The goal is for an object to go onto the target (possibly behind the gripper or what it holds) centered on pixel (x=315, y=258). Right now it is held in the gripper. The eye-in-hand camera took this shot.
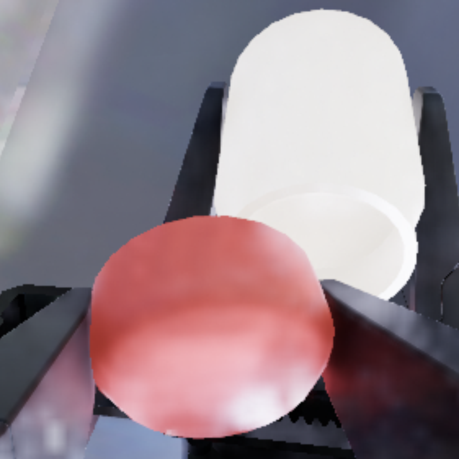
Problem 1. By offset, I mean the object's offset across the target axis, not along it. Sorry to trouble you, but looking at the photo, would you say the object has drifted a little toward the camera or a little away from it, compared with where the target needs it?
away
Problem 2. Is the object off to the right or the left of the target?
It's off to the left.
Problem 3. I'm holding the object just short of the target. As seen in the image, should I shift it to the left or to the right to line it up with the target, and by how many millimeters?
To the right, 19.2 mm
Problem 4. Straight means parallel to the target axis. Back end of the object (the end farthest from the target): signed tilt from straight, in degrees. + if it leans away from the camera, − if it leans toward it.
-4°
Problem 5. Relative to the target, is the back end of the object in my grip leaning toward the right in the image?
Yes
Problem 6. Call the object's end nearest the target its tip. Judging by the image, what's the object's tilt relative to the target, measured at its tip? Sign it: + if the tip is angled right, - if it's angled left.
-14°
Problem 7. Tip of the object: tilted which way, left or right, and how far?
14° to the left
